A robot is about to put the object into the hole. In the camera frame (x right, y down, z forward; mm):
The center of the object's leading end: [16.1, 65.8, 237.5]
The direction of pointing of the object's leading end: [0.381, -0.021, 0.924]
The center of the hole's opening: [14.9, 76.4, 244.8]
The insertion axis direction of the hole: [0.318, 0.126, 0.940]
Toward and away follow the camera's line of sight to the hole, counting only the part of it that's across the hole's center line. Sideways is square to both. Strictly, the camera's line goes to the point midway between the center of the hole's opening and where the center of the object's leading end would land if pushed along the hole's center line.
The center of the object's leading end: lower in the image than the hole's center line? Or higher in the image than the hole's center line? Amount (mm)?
6 mm higher

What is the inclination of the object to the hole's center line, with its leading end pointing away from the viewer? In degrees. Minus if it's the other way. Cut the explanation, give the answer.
-8

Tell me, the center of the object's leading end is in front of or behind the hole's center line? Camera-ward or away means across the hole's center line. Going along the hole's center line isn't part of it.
in front
